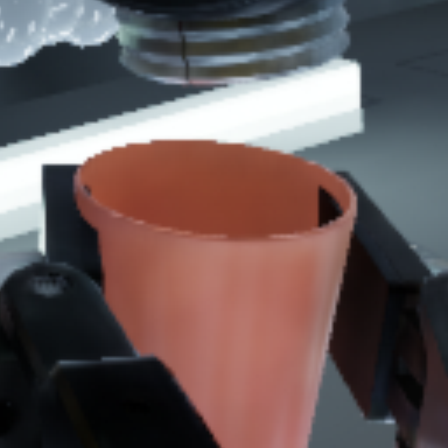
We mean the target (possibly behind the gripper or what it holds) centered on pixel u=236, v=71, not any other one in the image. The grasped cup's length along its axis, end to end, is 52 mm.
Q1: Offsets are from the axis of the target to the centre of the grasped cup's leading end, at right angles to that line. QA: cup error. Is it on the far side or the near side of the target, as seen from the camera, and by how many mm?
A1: Far side, 3.2 mm
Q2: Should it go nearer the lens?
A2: Yes
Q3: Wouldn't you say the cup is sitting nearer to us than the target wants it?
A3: No
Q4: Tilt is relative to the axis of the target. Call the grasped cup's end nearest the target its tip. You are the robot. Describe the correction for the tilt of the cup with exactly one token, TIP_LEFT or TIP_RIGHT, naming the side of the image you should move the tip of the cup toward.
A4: TIP_LEFT
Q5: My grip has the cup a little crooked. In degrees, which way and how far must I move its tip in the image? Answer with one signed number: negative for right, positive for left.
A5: 8°
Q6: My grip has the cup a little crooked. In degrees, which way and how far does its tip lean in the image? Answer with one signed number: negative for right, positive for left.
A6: -8°
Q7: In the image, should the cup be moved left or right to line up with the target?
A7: Right
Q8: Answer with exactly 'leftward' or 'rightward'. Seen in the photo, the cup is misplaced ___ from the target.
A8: leftward
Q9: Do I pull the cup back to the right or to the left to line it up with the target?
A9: right
